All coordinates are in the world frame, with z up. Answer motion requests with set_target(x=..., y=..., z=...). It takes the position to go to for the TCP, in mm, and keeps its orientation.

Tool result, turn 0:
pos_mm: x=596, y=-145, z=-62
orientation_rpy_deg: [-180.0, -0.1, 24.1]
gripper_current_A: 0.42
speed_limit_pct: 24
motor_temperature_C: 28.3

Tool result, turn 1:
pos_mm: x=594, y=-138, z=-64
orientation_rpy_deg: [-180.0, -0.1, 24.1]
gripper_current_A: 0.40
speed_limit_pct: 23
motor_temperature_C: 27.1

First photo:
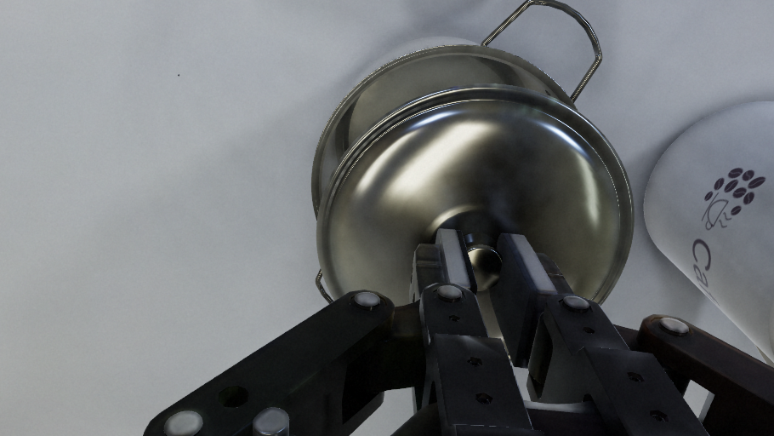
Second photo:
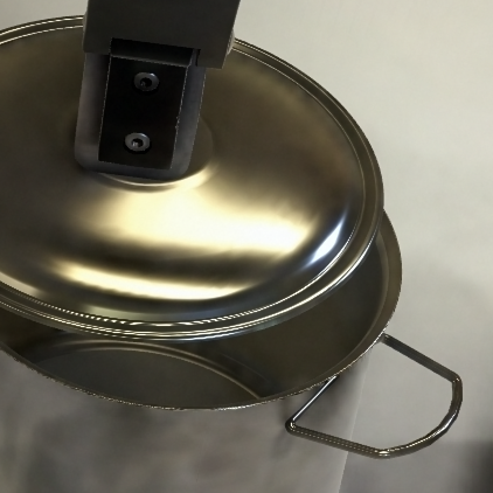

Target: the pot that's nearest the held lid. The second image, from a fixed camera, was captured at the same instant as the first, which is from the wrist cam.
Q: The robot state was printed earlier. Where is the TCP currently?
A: x=594, y=-138, z=-64
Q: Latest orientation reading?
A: [-180.0, -0.1, 24.1]
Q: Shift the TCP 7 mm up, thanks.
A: set_target(x=594, y=-138, z=-57)
